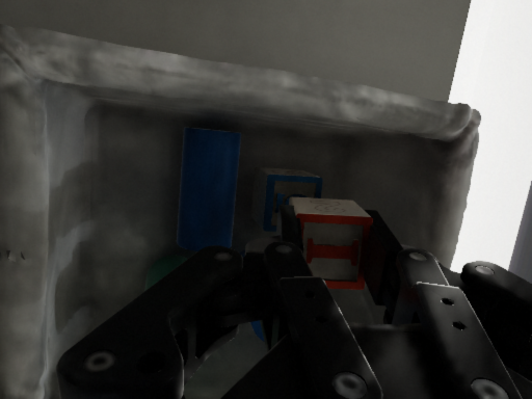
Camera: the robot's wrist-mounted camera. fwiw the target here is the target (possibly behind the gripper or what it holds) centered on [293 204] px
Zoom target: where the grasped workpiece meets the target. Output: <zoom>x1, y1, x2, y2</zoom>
<zoom>230, 140, 380, 290</zoom>
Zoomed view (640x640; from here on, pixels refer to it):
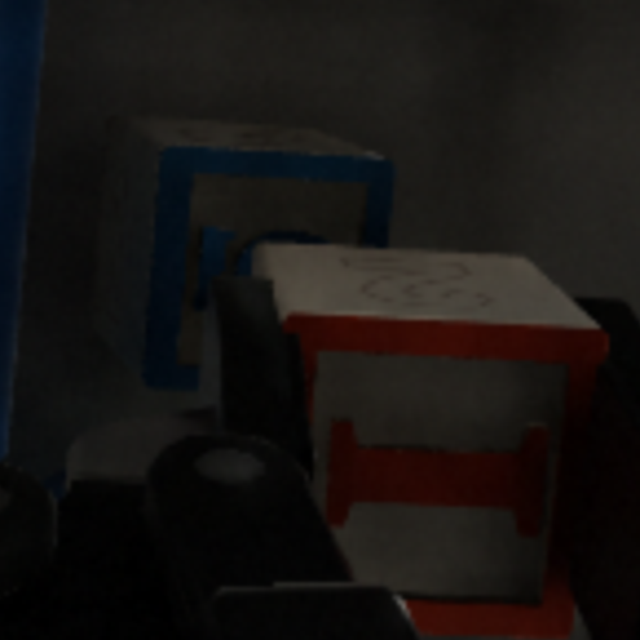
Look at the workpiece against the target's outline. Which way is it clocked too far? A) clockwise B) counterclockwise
B
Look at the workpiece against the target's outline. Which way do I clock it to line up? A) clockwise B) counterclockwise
A
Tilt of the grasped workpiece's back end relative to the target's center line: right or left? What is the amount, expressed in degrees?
left, 12°
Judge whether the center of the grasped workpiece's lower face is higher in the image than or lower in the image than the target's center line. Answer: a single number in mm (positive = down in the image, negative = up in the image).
+7
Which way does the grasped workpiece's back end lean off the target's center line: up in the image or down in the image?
down
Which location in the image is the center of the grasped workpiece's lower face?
[379, 384]
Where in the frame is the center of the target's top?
[270, 273]
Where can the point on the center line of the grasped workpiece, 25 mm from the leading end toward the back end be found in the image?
[420, 465]
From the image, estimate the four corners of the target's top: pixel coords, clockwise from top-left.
[160, 143], [399, 157], [373, 395], [139, 390]
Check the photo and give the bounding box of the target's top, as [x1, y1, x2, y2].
[139, 143, 399, 395]
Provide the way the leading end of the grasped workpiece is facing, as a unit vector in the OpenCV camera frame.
[-0.03, -0.22, 0.97]
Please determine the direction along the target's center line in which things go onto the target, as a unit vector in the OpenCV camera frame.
[-0.24, -0.19, 0.95]
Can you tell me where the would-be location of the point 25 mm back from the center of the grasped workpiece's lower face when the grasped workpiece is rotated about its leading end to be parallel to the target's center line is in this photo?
[476, 455]
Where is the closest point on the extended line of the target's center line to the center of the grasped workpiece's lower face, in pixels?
[345, 323]
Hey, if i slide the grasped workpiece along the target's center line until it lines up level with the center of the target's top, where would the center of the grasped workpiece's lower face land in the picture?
[300, 328]
